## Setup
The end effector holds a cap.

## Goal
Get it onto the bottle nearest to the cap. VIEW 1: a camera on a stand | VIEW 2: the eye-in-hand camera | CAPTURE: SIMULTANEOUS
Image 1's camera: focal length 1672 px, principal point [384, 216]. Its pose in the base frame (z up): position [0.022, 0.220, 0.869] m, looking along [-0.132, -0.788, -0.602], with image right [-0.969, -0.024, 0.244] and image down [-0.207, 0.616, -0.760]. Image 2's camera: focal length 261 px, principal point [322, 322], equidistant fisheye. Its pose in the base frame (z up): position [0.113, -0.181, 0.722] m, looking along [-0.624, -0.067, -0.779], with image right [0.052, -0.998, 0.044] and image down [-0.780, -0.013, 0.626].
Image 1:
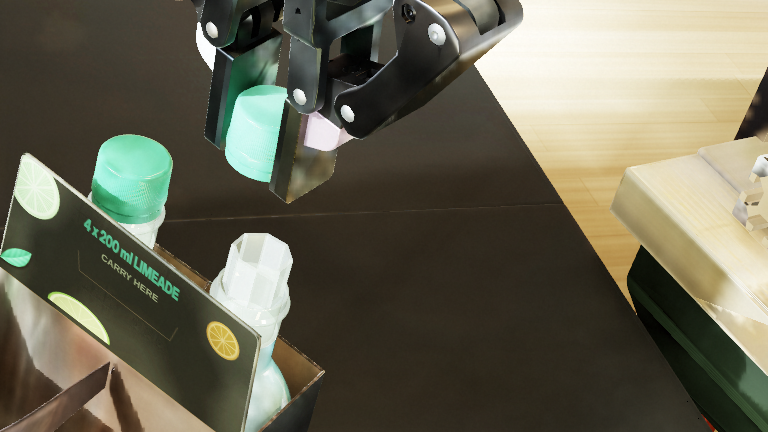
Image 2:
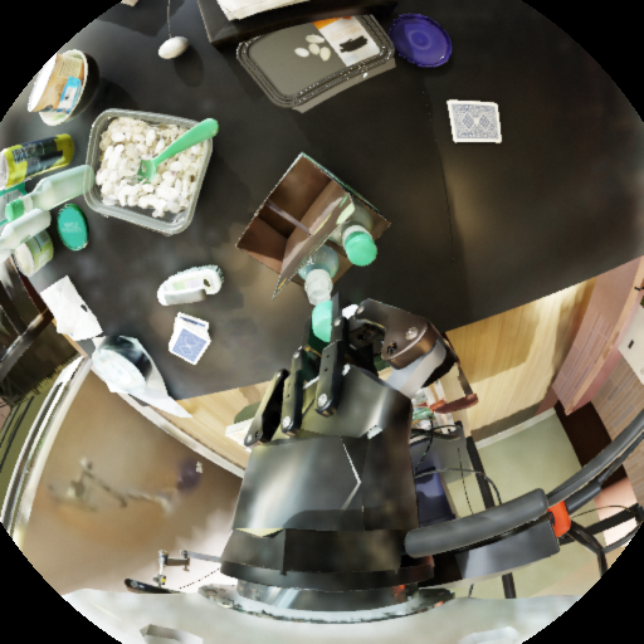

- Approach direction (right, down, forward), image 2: [-0.04, -0.63, 0.78]
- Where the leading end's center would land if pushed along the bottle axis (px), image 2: [325, 291]
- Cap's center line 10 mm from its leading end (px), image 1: [270, 132]
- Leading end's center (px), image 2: [328, 313]
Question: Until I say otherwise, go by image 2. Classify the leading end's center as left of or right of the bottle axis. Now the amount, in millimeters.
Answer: Right, 6.2 mm
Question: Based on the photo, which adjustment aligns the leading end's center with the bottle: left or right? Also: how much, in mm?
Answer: Left, 6.2 mm
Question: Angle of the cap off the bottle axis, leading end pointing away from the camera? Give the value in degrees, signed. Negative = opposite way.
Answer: 0
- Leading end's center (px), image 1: [263, 158]
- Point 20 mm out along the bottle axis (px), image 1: [275, 204]
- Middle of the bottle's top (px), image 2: [319, 297]
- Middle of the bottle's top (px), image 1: [262, 252]
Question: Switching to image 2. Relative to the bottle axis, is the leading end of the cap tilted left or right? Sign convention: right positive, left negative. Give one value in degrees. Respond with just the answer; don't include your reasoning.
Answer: -1
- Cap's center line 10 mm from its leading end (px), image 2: [329, 321]
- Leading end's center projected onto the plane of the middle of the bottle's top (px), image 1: [243, 237]
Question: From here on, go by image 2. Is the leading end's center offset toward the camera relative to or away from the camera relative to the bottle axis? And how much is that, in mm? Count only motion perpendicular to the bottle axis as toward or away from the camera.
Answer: Toward, 5.9 mm
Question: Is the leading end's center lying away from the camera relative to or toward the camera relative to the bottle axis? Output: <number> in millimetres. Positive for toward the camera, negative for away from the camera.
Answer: 5.9
